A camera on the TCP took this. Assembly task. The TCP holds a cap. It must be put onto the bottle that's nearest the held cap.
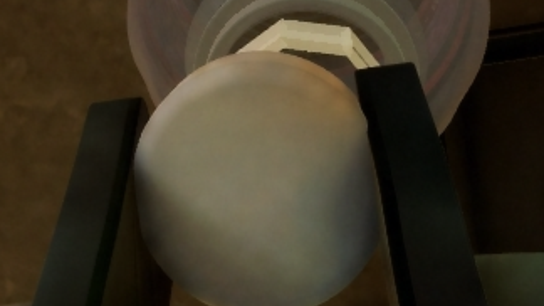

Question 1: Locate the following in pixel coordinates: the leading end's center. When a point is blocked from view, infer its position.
[262, 168]
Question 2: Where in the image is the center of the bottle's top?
[305, 121]
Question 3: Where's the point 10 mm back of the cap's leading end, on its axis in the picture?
[256, 191]
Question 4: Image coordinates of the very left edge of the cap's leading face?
[145, 161]
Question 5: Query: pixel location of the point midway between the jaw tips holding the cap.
[262, 148]
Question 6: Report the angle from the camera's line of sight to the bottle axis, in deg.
25 degrees
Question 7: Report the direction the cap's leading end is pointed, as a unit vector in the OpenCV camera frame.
[0.14, -0.01, 0.99]
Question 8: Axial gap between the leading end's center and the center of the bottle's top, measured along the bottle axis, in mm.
7.3 mm
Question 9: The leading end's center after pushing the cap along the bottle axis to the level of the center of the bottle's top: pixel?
[264, 140]
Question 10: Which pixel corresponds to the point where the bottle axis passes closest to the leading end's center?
[305, 148]
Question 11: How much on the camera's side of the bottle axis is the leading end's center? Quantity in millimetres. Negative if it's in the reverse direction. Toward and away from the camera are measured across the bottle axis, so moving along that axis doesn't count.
-3.0
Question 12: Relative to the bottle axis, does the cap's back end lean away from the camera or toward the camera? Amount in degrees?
Toward, 15 degrees
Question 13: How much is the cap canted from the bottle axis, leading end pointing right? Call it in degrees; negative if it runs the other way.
+1
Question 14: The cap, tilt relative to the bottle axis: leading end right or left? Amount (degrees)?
Right, 1 degree
